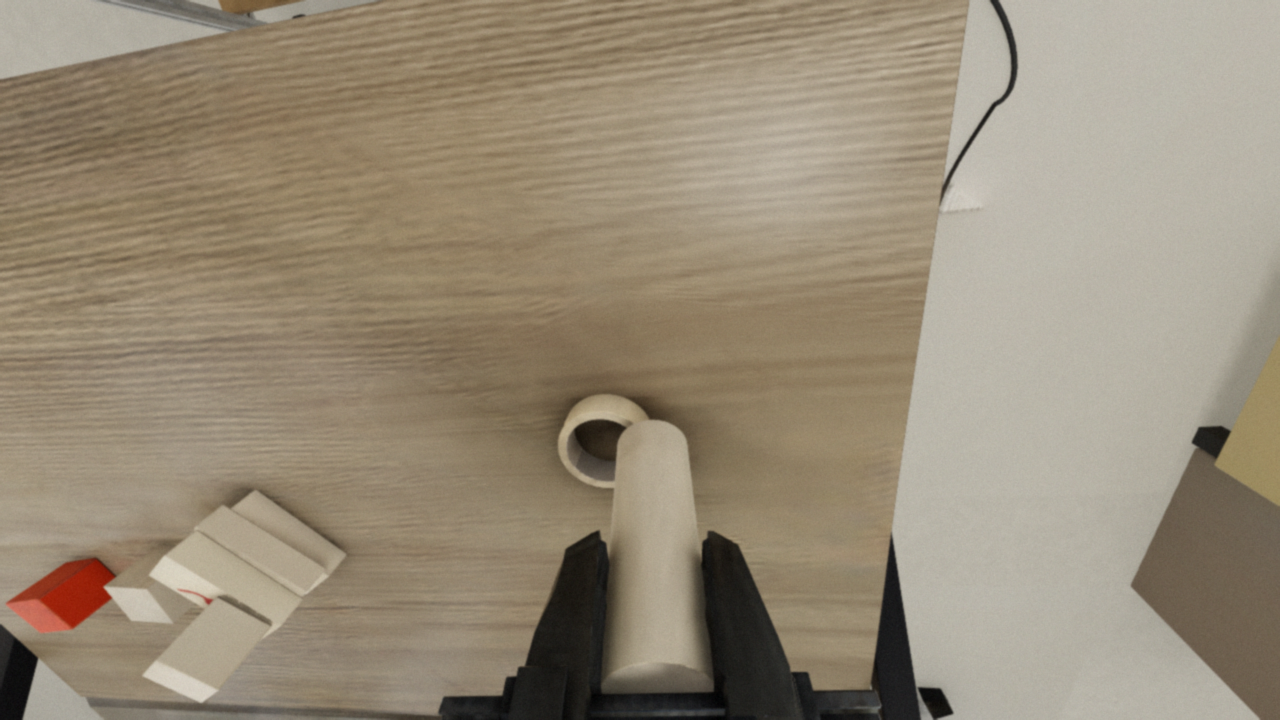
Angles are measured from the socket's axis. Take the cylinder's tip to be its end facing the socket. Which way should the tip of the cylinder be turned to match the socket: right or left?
Right
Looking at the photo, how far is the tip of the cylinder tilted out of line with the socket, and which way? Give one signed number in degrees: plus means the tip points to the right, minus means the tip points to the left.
-6°
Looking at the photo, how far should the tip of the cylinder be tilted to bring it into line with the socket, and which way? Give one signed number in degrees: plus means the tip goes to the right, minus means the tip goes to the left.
6°
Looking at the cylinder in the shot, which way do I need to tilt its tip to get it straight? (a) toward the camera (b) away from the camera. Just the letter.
b
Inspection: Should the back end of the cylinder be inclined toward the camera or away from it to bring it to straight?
The back end should be inclined 4° toward the camera.
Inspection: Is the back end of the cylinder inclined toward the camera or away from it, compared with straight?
The back end is inclined 4° away from the camera.
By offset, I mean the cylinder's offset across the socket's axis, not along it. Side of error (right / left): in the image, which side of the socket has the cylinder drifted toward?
Right
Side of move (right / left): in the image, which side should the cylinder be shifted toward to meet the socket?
Left
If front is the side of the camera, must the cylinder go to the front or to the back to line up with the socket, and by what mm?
To the back, 9.8 mm.
